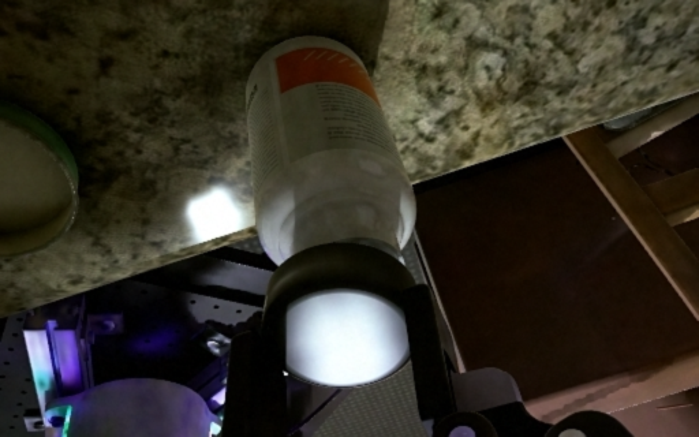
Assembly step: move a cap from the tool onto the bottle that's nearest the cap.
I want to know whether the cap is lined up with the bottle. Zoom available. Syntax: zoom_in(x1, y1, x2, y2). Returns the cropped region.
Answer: zoom_in(190, 150, 470, 430)
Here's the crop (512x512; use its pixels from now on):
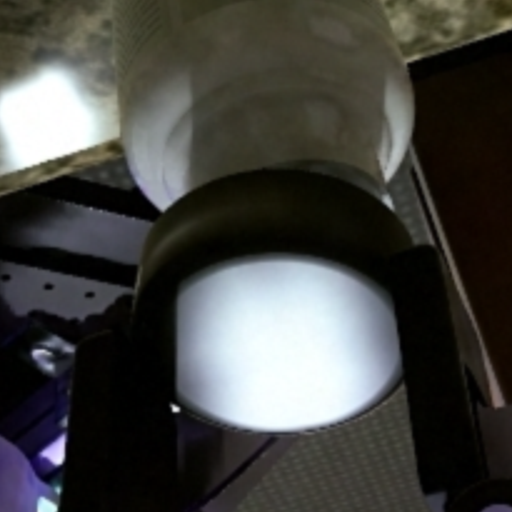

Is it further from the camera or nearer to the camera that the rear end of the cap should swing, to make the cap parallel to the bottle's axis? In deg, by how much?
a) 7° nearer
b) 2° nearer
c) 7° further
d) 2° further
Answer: c

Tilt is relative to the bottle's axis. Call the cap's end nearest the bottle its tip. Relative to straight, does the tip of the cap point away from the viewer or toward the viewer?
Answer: away

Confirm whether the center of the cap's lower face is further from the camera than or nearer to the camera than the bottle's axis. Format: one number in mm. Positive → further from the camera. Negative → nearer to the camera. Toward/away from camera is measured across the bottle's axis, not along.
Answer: -4.7

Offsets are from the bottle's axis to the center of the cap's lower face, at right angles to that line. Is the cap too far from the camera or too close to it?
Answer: Too close to the camera, by 4.7 mm.

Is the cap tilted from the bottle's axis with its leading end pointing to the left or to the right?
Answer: right

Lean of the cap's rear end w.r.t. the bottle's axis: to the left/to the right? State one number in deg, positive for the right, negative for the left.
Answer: -8

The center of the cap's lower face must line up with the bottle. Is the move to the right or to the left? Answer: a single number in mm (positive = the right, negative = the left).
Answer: 3.6
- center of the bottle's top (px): (294, 233)
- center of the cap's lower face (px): (278, 273)
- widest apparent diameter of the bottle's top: 203 px
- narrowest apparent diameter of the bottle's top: 135 px
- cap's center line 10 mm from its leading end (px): (278, 325)
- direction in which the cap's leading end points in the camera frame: [-0.01, -0.60, 0.80]
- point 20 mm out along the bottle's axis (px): (318, 336)
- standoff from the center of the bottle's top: 11.1 mm
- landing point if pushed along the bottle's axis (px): (267, 218)
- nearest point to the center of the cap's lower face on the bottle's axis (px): (307, 288)
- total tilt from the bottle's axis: 11°
